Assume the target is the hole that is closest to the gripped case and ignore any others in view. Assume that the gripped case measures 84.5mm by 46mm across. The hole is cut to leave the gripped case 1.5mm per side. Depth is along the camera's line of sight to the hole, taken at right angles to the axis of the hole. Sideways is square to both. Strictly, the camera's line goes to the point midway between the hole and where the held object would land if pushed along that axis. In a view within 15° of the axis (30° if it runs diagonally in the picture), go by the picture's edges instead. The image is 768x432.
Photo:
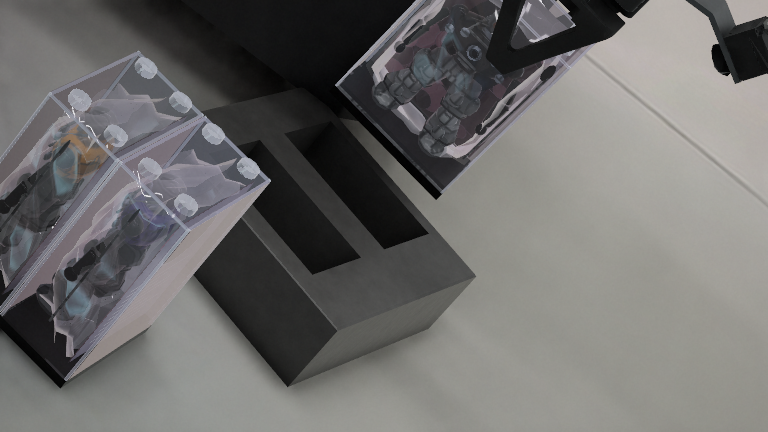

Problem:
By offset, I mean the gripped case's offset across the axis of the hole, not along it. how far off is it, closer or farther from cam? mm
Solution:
farther, 21.4 mm
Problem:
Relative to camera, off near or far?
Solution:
Far
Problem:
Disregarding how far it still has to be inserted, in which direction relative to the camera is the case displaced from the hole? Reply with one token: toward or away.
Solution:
away
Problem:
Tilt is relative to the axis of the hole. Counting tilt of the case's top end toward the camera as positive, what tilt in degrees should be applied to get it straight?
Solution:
-2°
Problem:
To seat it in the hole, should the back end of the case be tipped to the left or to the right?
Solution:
left
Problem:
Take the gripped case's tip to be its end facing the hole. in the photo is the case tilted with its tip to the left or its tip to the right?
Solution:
left
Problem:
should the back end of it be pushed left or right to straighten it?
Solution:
left
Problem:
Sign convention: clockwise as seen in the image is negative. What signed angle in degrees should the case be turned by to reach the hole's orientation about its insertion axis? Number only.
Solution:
-13
